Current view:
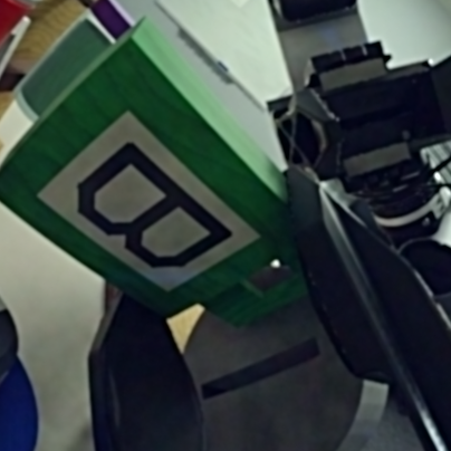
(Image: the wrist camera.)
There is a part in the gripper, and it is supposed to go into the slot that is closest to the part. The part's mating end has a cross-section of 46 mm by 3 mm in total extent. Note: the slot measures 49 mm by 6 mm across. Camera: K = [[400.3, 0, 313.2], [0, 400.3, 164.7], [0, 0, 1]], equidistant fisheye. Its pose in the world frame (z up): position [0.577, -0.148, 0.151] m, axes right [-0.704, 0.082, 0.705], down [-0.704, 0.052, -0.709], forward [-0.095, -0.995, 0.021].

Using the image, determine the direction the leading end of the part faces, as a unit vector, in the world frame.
[-0.86, -0.51, -0.08]
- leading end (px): (295, 295)
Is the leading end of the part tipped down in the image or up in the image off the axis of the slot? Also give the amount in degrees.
7° down
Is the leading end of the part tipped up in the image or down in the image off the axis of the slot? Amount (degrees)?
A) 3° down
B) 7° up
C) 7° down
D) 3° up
C
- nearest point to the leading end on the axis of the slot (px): (243, 369)
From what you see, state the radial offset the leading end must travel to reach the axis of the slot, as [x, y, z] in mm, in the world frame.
[-4.5, 6.1, -28.1]
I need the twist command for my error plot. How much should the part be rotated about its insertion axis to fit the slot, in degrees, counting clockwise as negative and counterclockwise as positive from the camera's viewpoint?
-2°
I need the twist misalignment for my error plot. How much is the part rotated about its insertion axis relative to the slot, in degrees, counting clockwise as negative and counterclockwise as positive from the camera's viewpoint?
2°
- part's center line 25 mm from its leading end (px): (244, 256)
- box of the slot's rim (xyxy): [200, 336, 320, 400]
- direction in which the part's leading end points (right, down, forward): [0.51, 0.63, 0.59]
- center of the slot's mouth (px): (254, 372)
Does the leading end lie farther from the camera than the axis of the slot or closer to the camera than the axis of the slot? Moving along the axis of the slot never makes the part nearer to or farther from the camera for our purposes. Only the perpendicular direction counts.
closer
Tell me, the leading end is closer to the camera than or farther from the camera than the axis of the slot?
closer
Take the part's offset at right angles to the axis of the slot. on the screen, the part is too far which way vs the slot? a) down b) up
b
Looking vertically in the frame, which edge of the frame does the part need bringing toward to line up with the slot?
The bottom edge
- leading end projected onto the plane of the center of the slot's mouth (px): (305, 300)
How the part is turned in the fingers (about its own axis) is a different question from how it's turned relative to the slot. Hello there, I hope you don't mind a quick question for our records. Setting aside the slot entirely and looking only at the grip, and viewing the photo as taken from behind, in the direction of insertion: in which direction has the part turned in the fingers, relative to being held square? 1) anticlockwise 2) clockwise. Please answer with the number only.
2
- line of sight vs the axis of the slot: 40°
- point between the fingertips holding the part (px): (207, 221)
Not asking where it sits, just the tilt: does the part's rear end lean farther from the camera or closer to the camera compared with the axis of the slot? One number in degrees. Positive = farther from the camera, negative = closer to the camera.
+2
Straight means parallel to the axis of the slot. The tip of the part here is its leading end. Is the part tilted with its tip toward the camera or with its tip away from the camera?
It's tilted 2° with its tip toward the camera.
